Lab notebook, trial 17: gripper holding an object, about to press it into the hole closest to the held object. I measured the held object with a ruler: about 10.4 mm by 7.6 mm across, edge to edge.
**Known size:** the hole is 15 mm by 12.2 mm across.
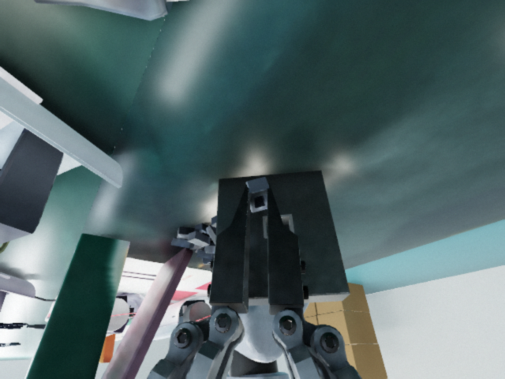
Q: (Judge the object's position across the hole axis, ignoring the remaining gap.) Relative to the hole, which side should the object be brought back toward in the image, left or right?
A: Right

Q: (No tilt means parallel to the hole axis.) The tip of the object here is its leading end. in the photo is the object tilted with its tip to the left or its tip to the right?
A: left

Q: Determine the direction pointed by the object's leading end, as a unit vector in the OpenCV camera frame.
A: [0.04, 0.57, 0.82]

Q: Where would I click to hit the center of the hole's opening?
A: (278, 226)

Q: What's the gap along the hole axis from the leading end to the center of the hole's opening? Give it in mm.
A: 19.7 mm

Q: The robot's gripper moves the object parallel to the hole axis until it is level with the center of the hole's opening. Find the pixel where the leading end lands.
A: (261, 221)

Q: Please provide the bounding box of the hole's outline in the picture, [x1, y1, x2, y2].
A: [265, 216, 291, 236]

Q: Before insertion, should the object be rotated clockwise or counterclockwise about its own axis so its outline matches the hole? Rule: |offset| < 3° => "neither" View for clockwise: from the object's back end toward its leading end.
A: clockwise

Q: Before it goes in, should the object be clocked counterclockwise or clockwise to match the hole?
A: clockwise

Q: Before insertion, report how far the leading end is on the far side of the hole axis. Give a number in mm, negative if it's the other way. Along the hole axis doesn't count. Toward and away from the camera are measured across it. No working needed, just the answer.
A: 4.4

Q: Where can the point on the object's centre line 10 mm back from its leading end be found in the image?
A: (258, 195)

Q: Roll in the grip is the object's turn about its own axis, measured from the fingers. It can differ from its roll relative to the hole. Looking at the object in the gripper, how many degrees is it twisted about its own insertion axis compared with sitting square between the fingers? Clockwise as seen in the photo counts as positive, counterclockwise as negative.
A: -17.2°

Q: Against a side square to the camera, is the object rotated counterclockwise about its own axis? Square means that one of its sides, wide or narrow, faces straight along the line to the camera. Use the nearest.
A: yes

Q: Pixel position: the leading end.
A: (258, 205)
